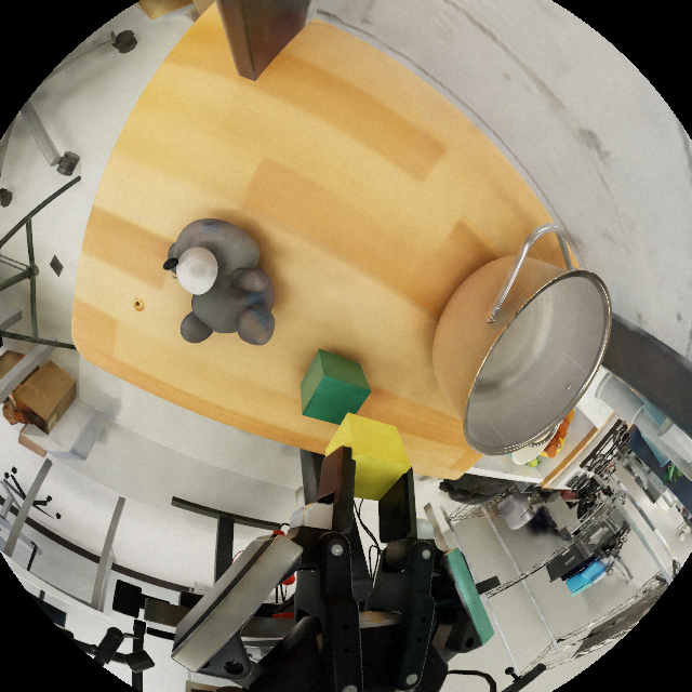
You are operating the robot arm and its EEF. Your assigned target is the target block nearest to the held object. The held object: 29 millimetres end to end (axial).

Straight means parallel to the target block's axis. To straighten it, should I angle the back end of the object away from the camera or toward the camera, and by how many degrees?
Away from the camera, 6.1 degrees
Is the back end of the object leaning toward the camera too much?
Yes
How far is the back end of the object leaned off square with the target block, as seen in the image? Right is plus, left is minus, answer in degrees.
-3.2°
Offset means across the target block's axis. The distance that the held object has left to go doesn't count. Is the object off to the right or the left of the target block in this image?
The right
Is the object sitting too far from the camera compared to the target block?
Yes
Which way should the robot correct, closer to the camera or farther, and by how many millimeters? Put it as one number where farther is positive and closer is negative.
-13.6 mm
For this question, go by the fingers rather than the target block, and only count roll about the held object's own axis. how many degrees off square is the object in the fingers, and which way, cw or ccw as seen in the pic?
2.4° ccw
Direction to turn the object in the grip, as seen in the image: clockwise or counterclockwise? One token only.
clockwise
